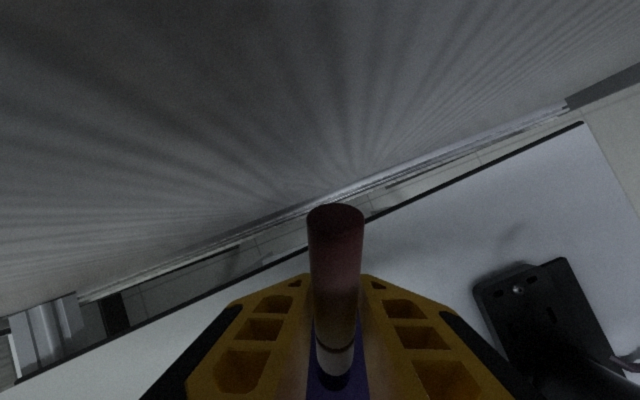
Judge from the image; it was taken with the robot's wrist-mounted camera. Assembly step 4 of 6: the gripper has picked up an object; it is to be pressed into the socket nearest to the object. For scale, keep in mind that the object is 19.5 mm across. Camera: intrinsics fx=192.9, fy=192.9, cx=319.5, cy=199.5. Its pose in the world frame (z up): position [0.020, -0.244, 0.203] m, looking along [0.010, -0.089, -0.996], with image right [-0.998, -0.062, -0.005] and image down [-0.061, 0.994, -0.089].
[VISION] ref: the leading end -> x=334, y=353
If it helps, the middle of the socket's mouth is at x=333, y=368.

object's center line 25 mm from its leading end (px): x=334, y=326
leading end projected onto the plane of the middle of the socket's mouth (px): x=331, y=372

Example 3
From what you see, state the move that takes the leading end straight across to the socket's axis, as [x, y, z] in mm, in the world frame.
[-0.9, -1.0, -1.7]

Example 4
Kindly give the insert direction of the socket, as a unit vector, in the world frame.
[0.00, 0.86, -0.52]
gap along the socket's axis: 20.5 mm
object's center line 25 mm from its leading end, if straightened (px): x=339, y=325

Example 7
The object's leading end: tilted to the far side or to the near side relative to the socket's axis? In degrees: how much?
2° to the far side

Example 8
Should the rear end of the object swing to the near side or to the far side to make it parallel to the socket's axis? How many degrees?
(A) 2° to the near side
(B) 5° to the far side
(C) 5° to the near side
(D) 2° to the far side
D

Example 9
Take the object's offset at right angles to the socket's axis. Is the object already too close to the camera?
Yes

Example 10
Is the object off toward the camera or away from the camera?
toward the camera
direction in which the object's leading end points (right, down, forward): [0.03, 0.89, 0.46]

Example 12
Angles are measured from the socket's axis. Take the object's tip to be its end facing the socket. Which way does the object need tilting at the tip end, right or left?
Left

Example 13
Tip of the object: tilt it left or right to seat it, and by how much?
Left by 4°
